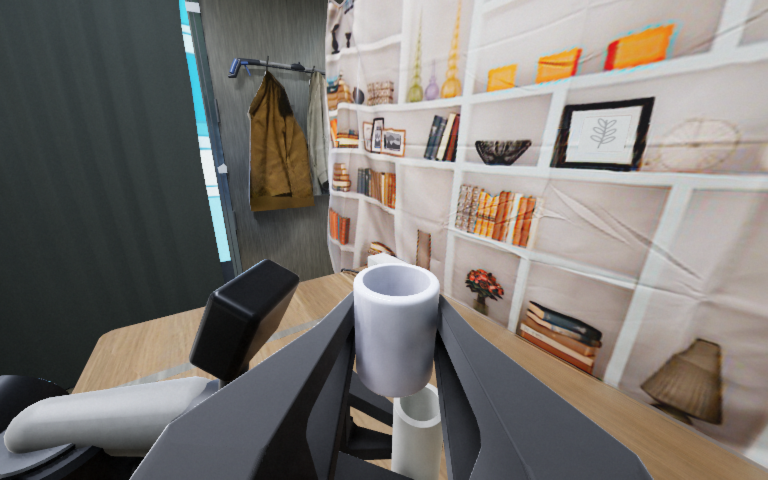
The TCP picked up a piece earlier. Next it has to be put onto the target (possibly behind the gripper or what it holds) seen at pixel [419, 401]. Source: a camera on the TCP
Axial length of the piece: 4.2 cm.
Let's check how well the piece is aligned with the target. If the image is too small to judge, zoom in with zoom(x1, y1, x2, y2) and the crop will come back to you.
zoom(200, 180, 500, 480)
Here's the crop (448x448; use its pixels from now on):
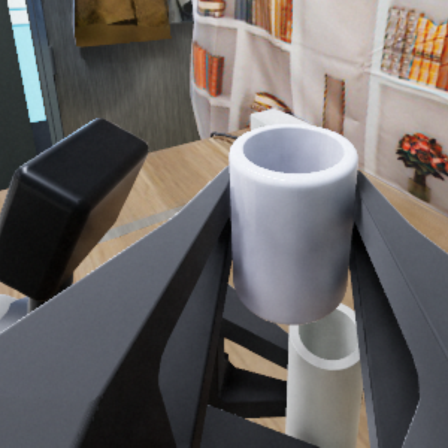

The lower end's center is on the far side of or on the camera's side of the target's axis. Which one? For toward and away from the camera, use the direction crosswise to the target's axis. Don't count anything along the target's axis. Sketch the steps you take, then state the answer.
Lower end at [289, 277], target at [328, 331]
Gap along the axis ≈ 28.0 mm
Pushed straight on, it lands at [287, 348]
Its miss has a component of 22.7 px towards the camera
Scale that way ≈ 2.8 px/mm
Offset = 22.7 / 2.8 = 8.1 mm
So: camera's side

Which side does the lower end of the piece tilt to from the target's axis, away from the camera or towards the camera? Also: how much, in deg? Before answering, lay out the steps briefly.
If it were straight, the piece would be seen about 47° from end-on
It's seen about 46° from end-on
Its back end leans 47 - 46 = 1° towards the camera, so its lower end points away from the camera
So: away, 1 deg

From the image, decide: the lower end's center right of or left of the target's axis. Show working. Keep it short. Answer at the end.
Lower end at [289, 277], target at [328, 331]
Gap along the axis ≈ 28.0 mm
Pushed straight on, it lands at [287, 348]
Its miss has a component of 39.6 px left
Scale that way ≈ 3.12 px/mm
Offset = 39.6 / 3.12 = 12.7 mm
So: left
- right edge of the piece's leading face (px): [347, 283]
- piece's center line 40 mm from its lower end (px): [293, 154]
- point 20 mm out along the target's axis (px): [331, 282]
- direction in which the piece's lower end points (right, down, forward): [-0.01, 0.95, 0.31]
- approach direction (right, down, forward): [-0.01, 0.95, 0.30]
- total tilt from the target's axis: 1 deg
